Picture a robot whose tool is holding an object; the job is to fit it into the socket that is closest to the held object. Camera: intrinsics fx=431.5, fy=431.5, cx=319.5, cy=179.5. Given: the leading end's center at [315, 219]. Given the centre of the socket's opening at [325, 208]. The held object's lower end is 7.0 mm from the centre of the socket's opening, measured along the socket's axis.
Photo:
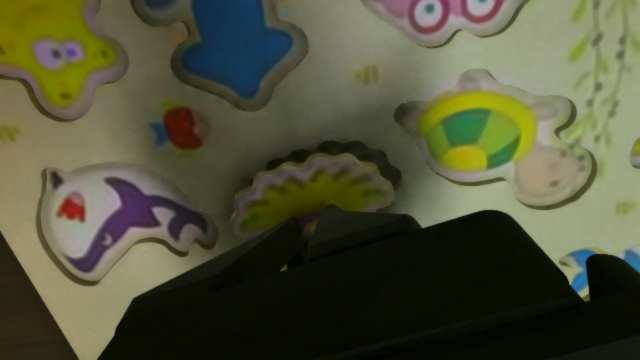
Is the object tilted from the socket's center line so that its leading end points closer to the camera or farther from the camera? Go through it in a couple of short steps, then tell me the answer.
If it were straight, the object would be seen about 31° from end-on
It's seen about 35° from end-on
Its rear end leans 35 - 31 = 4° farther from the camera, so its leading end points closer to the camera
Answer: closer
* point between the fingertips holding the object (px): [317, 226]
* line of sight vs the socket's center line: 30°
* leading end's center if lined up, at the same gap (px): [326, 218]
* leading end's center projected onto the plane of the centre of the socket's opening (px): [314, 210]
